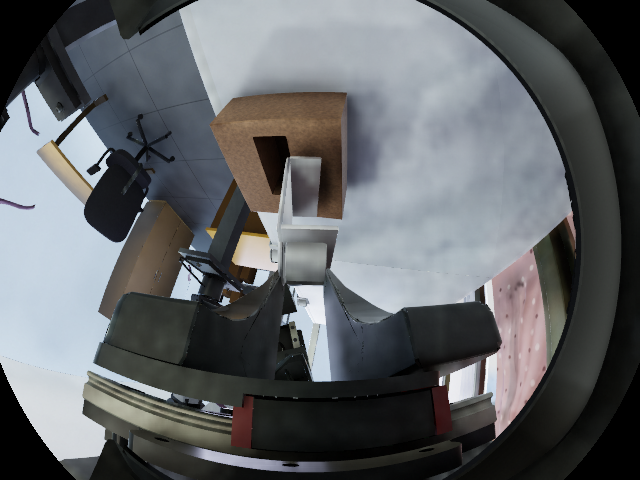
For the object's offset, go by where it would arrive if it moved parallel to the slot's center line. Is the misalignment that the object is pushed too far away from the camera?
Yes
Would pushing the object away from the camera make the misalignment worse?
Yes
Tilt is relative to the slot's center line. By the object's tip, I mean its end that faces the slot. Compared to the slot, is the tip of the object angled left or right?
Left.
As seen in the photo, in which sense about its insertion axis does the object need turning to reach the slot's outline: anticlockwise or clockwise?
anticlockwise
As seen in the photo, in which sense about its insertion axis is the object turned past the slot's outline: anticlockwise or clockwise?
clockwise
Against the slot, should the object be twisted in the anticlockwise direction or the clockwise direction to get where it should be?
anticlockwise
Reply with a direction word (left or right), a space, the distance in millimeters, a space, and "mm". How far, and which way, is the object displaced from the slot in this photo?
right 23 mm
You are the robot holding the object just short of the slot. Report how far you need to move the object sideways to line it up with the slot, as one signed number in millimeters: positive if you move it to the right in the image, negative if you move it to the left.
-23 mm
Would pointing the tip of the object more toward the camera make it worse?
No
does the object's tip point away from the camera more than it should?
yes
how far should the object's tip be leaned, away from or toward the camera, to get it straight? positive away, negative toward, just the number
-7.9°
